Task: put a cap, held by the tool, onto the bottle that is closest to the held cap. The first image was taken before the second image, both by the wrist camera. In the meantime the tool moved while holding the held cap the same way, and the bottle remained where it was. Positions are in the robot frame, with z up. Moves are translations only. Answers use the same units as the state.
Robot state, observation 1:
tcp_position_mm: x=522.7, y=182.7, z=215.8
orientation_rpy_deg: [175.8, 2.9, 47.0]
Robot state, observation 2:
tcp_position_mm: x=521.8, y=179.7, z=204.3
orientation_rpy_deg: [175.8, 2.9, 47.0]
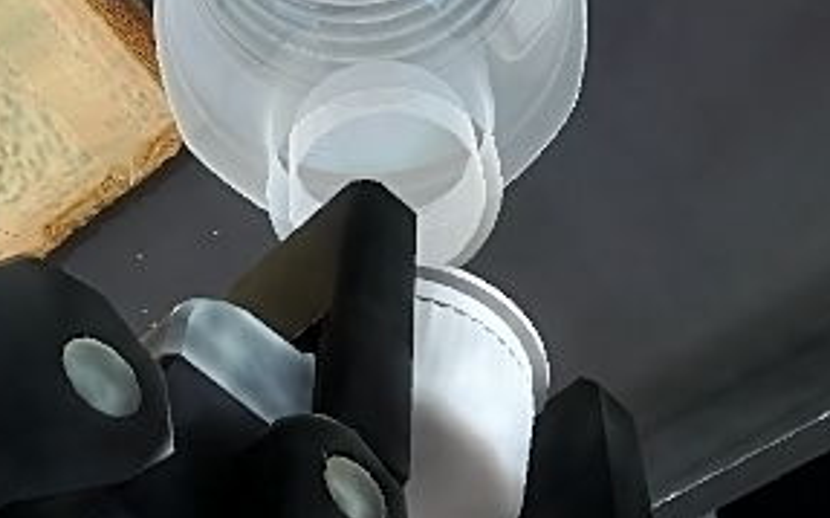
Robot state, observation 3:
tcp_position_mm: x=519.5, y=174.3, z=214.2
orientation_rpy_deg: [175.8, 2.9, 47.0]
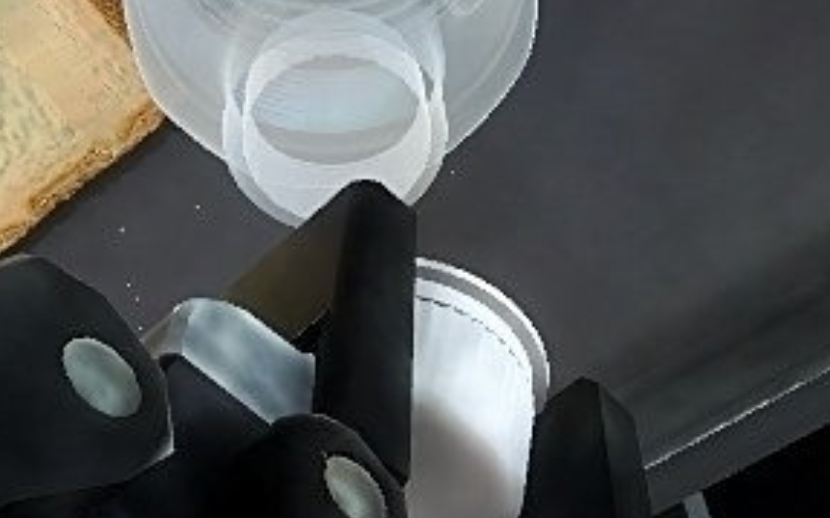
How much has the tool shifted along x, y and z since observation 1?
x=-3.2, y=-8.4, z=-1.6

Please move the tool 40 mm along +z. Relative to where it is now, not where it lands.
x=0.0, y=0.0, z=40.0
